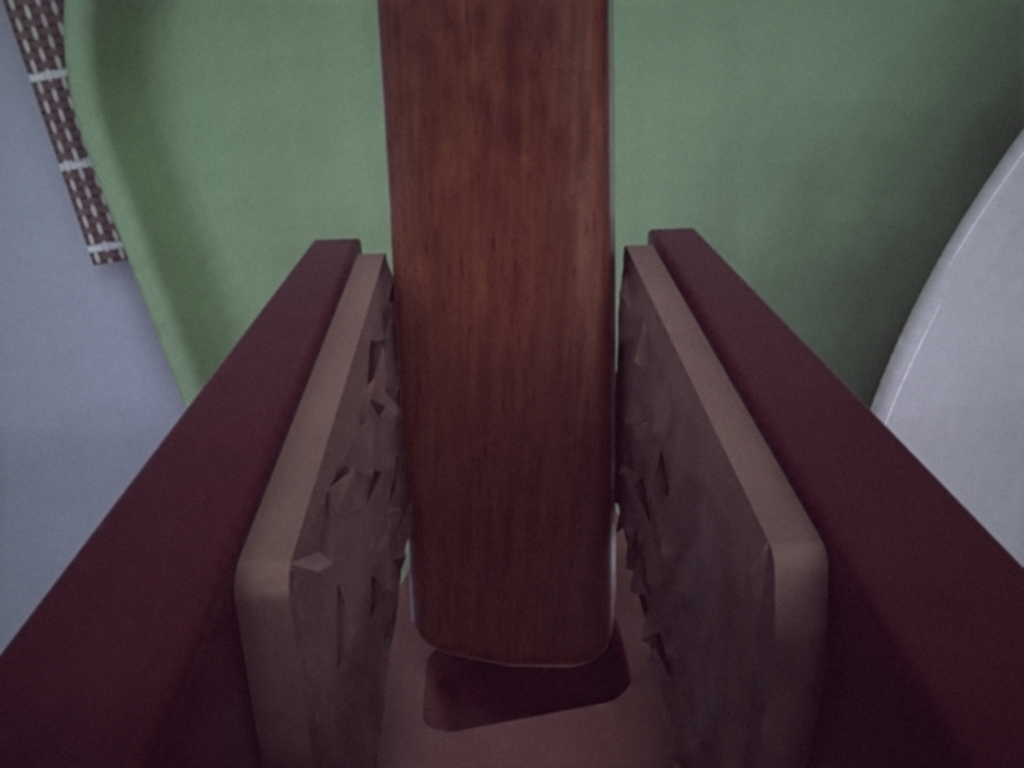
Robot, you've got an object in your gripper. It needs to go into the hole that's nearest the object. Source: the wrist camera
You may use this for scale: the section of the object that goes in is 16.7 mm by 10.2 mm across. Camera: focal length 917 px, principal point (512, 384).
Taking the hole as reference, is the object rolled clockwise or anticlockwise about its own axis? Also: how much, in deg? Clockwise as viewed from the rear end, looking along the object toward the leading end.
clockwise, 11 degrees

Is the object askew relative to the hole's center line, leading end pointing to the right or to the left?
left

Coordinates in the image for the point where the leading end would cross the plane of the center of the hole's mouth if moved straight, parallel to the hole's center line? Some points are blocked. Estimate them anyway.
(527, 675)

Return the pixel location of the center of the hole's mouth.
(524, 670)

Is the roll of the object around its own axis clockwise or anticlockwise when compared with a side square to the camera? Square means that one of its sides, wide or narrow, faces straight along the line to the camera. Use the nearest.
clockwise

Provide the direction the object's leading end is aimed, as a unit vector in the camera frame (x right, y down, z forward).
[0.03, 0.92, 0.38]

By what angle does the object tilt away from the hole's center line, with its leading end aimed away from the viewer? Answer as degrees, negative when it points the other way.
2

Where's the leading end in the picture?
(518, 640)

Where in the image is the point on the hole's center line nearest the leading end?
(515, 635)

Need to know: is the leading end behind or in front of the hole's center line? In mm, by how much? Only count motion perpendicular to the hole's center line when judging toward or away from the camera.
in front, 1 mm

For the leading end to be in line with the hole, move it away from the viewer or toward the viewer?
away

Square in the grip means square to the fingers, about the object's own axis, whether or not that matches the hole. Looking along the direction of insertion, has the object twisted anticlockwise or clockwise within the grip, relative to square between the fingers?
clockwise

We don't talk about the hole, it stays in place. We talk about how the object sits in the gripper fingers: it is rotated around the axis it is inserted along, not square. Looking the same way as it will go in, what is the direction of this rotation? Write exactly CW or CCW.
CW

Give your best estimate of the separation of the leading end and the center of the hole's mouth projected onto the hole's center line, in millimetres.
4 mm

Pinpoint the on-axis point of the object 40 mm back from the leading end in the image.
(505, 176)
